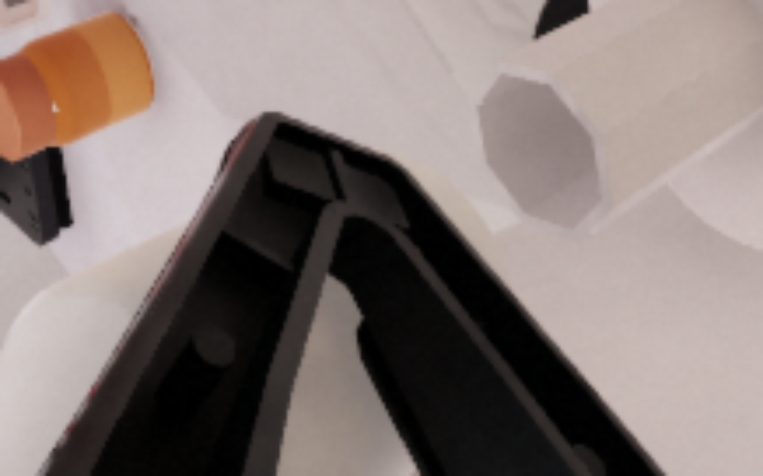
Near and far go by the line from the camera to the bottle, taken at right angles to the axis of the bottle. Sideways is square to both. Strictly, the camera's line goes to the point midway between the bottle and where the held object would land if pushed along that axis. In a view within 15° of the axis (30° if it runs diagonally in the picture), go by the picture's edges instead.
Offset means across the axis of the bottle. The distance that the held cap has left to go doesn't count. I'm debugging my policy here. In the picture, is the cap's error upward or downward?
Downward
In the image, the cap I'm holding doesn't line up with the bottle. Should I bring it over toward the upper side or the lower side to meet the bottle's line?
upper
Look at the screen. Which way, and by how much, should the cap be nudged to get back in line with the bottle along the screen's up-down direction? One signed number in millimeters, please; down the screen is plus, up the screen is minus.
-4 mm
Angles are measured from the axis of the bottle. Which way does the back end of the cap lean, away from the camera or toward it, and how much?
Toward the camera, 23 degrees.
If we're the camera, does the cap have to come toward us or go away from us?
away from us
